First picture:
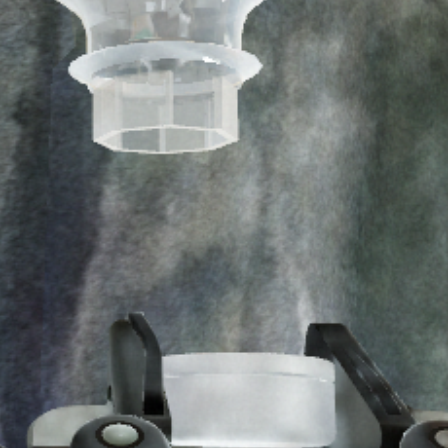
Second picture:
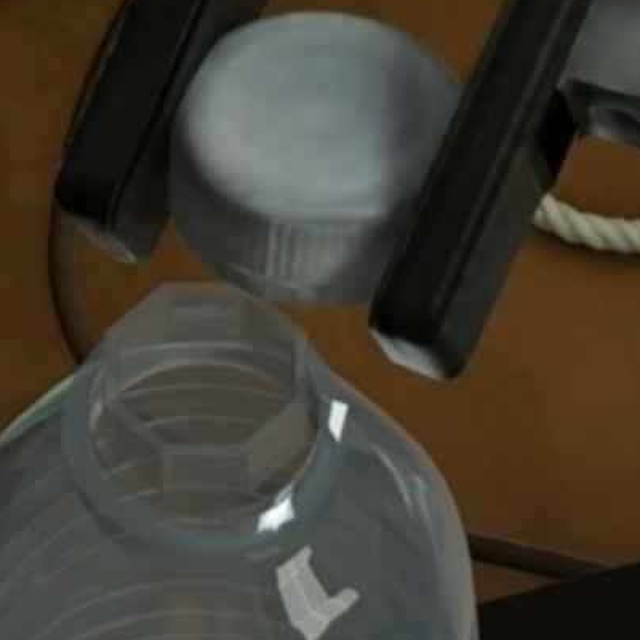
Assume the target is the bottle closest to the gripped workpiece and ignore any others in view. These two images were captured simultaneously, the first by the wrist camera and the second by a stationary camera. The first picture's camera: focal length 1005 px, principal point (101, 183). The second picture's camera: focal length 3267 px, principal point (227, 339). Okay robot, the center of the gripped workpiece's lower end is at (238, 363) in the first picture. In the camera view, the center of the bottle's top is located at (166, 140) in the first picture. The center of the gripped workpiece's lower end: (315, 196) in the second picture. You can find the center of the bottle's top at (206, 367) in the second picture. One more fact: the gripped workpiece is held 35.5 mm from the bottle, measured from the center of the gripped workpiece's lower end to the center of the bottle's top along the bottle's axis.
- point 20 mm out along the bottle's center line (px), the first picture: (168, 264)
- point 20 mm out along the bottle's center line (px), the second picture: (207, 261)
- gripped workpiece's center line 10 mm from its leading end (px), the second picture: (321, 124)
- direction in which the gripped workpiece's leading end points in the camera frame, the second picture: [-0.04, 0.64, 0.77]
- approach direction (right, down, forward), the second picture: [-0.01, 0.54, 0.84]
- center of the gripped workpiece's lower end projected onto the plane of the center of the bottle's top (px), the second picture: (304, 391)
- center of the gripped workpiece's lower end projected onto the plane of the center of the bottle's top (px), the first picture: (233, 138)
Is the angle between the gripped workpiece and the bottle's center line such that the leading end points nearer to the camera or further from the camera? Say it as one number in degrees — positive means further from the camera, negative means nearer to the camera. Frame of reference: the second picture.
-7
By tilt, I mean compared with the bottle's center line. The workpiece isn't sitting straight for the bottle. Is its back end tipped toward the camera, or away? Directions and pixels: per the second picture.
Away
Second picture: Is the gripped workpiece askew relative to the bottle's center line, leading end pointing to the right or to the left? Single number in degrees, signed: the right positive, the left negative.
-1
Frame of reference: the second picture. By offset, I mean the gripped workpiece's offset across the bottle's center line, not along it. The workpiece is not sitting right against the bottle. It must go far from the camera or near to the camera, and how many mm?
Far from the camera, by 2 mm.
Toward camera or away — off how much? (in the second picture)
2 mm toward the camera.
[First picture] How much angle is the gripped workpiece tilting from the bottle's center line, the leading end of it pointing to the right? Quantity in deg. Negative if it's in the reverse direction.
1
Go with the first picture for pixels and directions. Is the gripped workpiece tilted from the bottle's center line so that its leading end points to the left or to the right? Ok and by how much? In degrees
right, 1°
